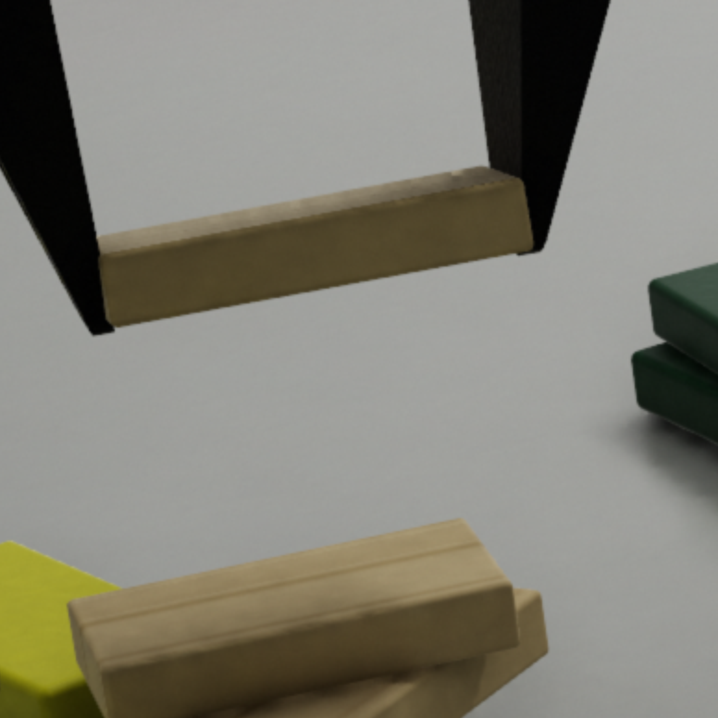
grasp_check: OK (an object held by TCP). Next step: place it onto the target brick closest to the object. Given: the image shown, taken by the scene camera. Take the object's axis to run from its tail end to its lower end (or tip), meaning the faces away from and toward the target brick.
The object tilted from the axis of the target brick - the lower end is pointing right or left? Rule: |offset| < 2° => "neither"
neither

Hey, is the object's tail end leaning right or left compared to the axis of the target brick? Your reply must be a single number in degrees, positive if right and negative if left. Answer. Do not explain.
-1

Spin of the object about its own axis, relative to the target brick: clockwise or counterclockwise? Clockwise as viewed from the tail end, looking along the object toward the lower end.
Clockwise

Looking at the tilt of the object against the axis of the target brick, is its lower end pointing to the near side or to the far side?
Near side

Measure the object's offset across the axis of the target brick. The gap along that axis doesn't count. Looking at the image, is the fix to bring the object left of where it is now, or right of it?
The fix is to bring it left.

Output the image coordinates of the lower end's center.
[310, 281]

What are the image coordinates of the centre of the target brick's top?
[286, 590]

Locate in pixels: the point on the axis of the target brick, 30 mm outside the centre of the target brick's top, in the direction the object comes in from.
[240, 292]

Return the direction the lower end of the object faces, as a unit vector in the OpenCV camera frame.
[0.16, 0.98, 0.13]

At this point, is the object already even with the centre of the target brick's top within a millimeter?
No

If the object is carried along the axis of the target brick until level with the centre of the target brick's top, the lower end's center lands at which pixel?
[355, 580]
